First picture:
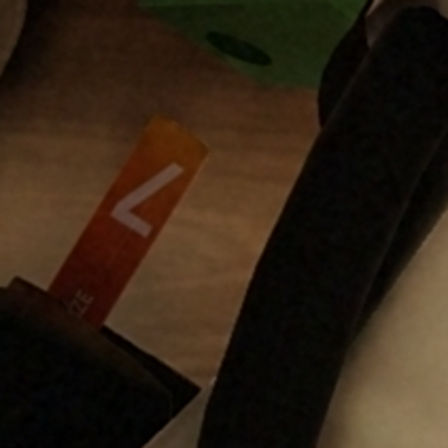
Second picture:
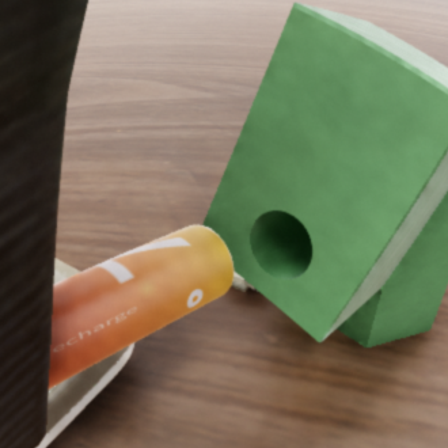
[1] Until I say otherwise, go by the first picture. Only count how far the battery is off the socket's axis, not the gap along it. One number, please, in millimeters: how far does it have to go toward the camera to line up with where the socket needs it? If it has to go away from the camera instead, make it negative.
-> -1.9 mm
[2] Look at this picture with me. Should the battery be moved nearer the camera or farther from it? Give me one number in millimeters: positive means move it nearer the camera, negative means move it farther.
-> -1.9 mm
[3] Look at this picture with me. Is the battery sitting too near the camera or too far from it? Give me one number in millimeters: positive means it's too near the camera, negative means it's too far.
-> +1.9 mm
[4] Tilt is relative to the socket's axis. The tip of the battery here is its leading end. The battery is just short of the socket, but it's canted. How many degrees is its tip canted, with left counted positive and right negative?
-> -8.6°
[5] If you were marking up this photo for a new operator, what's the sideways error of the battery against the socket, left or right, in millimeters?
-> Left, 2.6 mm
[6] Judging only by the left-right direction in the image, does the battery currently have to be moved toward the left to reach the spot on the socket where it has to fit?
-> No
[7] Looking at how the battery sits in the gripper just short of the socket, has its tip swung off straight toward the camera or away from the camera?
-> Its tip has swung 3.4° toward the camera.
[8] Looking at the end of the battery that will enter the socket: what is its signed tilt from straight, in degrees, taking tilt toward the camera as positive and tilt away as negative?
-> 3.4°
